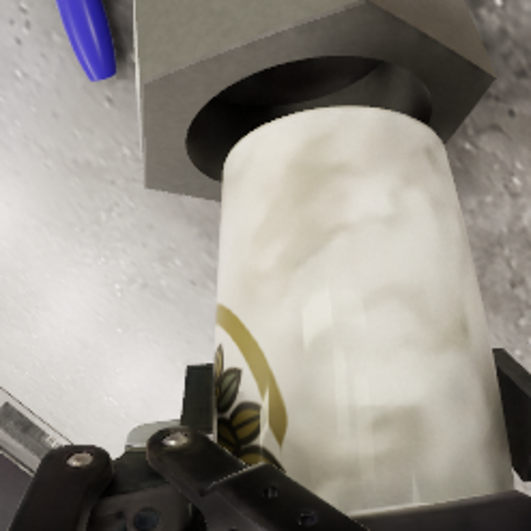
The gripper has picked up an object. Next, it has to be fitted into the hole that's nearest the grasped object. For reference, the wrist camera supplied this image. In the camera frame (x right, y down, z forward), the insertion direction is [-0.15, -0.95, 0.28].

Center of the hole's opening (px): (311, 133)
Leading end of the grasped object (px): (334, 160)
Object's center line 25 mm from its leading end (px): (342, 239)
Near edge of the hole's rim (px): (292, 61)
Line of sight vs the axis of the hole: 60°
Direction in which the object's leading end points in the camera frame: [-0.05, -0.96, 0.26]

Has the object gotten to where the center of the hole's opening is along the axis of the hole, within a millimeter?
No
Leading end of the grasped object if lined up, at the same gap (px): (317, 164)

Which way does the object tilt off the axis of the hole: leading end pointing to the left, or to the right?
Right

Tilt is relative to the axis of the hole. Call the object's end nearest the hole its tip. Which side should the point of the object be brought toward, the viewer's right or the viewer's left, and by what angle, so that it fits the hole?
The viewer's left, 6°

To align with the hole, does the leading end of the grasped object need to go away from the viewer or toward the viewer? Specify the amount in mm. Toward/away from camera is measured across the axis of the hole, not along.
0.3 mm away
